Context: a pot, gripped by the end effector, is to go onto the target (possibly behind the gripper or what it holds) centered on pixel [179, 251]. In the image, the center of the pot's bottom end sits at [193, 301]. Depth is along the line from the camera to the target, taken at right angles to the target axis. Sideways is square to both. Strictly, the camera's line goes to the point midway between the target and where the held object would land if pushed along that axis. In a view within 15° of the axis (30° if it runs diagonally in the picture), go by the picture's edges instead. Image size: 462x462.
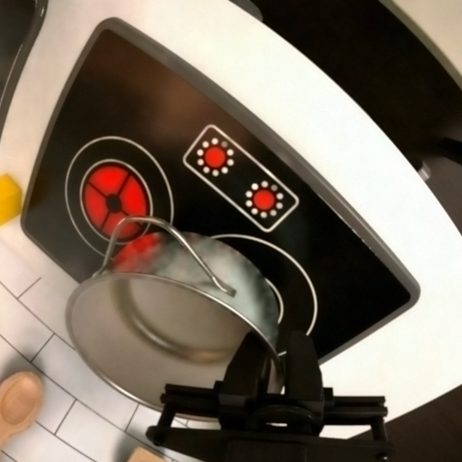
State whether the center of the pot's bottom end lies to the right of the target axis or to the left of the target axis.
Right

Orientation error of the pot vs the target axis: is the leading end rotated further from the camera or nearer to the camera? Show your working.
If it were straight, the pot would be seen about 42° from end-on
It's seen about 46° from end-on
Its tail end leans 46 - 42 = 4° further from the camera, so its leading end points nearer to the camera
Answer: Nearer

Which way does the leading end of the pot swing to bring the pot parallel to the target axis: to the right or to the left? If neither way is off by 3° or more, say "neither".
Right

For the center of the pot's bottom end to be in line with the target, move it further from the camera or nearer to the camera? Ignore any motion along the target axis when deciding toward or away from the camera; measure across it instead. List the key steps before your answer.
Leading end at [193, 301], target at [179, 251]
Gap along the axis ≈ 21.6 mm
Pushed straight on, it lands at [204, 282]
Its miss has a component of 10.2 px further from the camera
Scale that way ≈ 1.19 px/mm
Offset = 10.2 / 1.19 = 8.6 mm
Answer: Nearer

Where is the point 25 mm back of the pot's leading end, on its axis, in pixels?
[181, 330]

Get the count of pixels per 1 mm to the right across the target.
1.5

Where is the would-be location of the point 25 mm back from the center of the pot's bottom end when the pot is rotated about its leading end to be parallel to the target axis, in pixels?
[178, 326]

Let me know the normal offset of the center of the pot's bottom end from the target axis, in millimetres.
27.3
